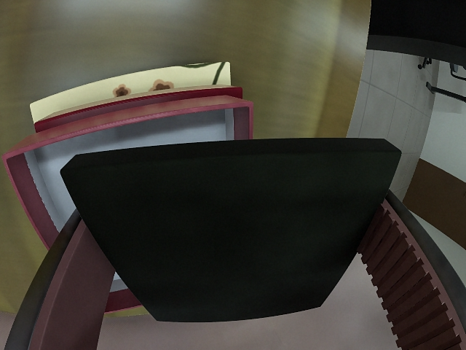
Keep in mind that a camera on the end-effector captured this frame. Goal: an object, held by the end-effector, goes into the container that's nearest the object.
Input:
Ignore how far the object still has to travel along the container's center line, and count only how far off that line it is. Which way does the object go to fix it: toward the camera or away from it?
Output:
Toward the camera, 4.4 mm.
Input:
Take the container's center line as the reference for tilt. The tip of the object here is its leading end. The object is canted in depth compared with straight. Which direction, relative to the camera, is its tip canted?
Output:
Toward the camera
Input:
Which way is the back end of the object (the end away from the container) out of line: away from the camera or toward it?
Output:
Away from the camera
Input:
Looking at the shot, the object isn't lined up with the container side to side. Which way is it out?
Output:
Right
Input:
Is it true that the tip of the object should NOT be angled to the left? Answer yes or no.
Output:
no
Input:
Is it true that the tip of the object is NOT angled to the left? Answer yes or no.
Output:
yes
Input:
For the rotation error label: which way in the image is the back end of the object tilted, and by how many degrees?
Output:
Left, 21°
